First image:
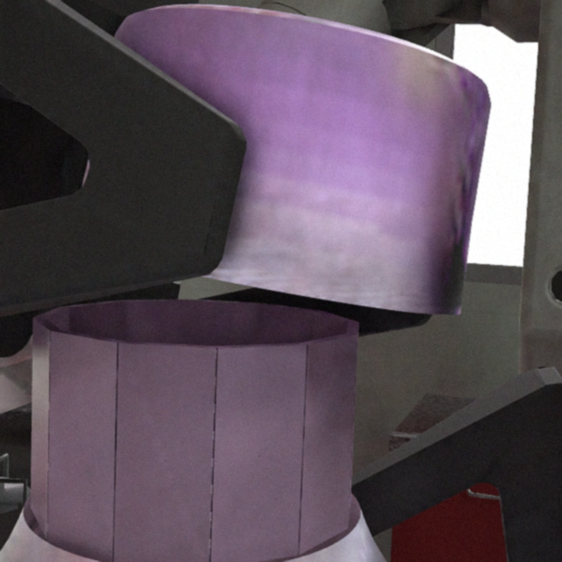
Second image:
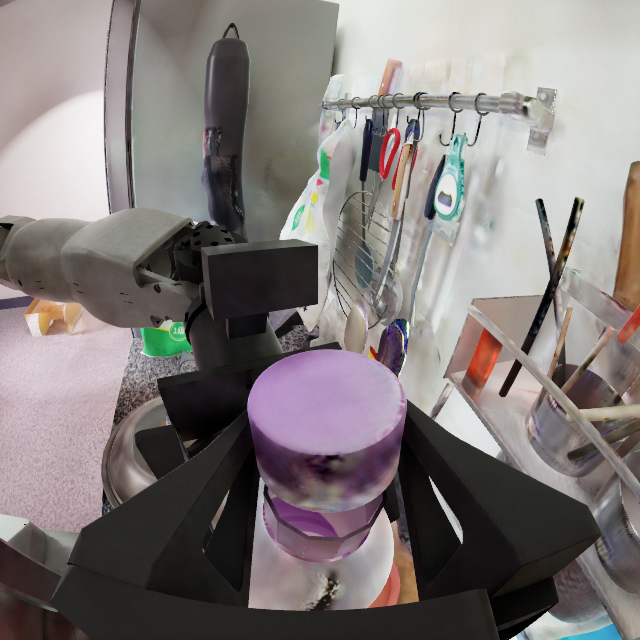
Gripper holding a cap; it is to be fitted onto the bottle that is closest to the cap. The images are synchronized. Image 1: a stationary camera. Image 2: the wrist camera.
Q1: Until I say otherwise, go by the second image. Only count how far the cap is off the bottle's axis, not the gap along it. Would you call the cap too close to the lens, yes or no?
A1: No
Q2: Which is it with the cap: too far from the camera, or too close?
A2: Too far from the camera, 10 mm.
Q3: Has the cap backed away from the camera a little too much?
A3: Yes
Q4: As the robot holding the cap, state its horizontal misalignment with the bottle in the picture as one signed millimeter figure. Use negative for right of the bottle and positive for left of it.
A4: +2 mm
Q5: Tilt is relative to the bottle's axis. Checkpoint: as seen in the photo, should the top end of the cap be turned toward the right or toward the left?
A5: right
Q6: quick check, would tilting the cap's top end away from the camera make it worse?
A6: yes
